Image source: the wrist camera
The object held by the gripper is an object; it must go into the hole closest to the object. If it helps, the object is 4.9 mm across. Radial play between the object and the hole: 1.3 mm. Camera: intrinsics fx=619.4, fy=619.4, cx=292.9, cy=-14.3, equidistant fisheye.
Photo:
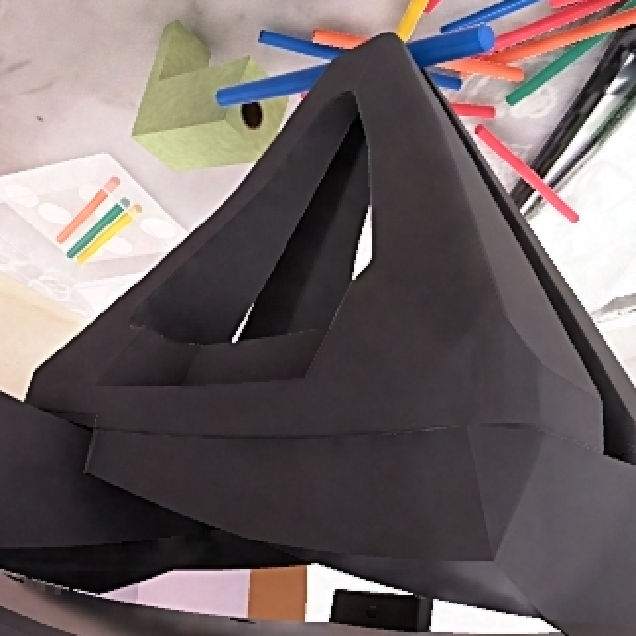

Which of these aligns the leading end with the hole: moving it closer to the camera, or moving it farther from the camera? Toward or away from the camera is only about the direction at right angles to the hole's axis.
farther
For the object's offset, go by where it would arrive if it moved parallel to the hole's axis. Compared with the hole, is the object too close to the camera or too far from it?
Too close
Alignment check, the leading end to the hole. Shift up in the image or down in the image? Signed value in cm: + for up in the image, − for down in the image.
-0.53
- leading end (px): (222, 97)
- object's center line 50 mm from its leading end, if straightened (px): (402, 55)
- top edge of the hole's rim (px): (249, 99)
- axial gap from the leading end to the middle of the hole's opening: 0.05 cm
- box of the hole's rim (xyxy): [242, 99, 261, 127]
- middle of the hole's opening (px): (252, 113)
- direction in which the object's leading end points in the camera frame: [-0.64, 0.26, 0.72]
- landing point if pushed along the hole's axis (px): (221, 98)
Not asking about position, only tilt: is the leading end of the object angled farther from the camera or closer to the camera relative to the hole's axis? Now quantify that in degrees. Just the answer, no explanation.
farther, 12°
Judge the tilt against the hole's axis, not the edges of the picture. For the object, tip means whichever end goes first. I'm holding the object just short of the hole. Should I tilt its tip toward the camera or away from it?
Toward the camera.
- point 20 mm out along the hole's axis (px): (314, 100)
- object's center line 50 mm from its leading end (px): (374, 64)
